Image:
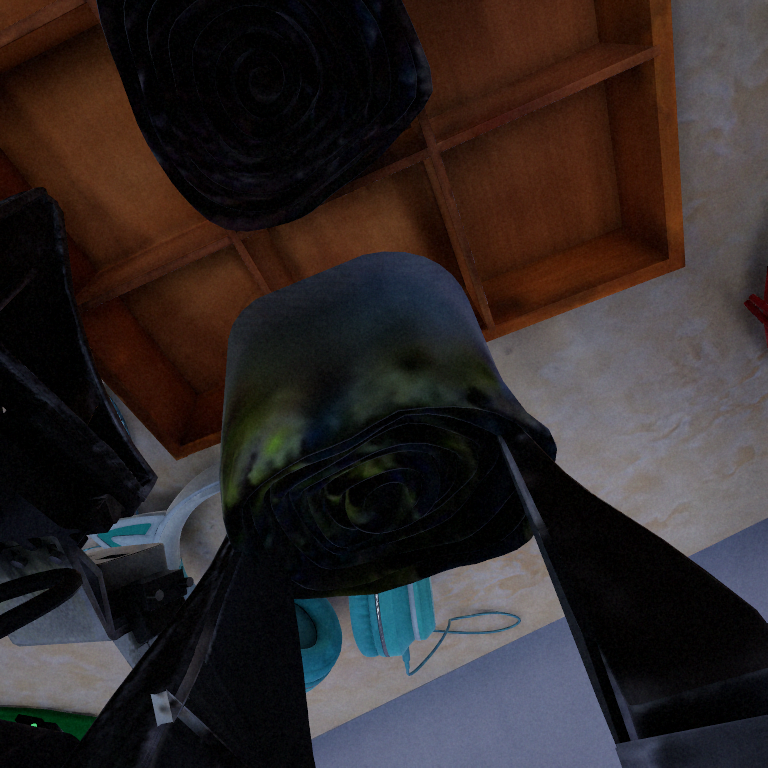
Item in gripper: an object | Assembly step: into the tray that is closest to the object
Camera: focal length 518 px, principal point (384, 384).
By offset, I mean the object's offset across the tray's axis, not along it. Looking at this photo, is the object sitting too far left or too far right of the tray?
It's sitting too far left.
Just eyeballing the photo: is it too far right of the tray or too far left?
It's too far left.
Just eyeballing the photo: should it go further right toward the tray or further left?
It should go further right.
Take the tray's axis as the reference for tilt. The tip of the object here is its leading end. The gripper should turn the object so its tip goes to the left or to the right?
So the tip goes to the right.
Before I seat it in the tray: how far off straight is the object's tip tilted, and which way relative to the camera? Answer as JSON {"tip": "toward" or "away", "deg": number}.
{"tip": "toward", "deg": 12}
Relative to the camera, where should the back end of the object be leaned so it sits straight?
Toward the camera
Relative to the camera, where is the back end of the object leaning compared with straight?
Away from the camera
